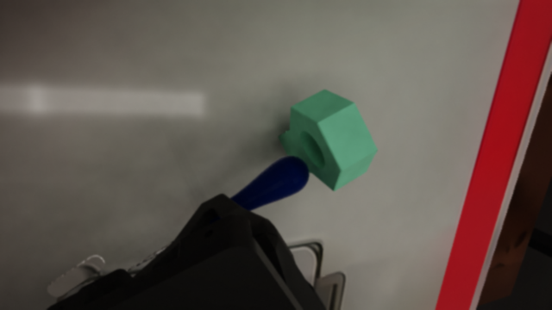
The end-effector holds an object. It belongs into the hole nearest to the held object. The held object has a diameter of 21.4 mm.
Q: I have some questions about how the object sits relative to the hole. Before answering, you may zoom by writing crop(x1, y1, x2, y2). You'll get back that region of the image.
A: crop(180, 100, 390, 310)
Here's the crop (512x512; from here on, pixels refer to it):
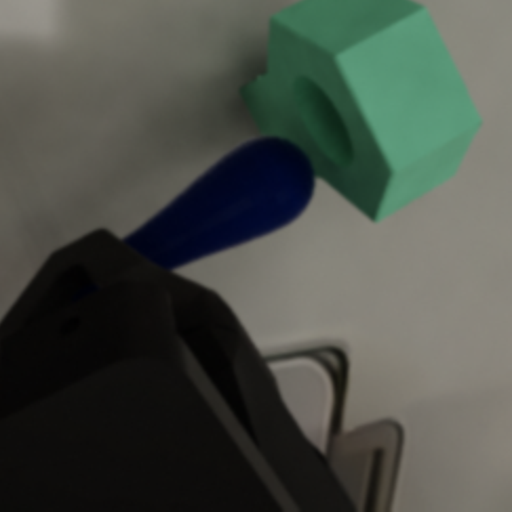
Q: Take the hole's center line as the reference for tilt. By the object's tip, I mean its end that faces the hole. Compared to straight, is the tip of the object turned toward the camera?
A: Yes
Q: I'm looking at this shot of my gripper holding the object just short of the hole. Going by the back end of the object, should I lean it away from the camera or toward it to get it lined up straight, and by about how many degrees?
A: Toward the camera, 13°
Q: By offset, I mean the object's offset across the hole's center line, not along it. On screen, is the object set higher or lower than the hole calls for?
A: lower
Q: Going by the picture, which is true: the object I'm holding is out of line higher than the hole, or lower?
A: lower
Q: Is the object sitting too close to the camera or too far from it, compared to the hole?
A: Too far
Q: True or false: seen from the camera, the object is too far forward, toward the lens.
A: False
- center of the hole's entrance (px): (322, 121)
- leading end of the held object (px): (308, 157)
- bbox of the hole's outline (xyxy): [293, 75, 353, 167]
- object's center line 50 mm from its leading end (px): (118, 270)
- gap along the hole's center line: 3.3 mm
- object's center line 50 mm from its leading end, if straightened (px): (113, 269)
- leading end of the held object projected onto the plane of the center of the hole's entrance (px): (320, 150)
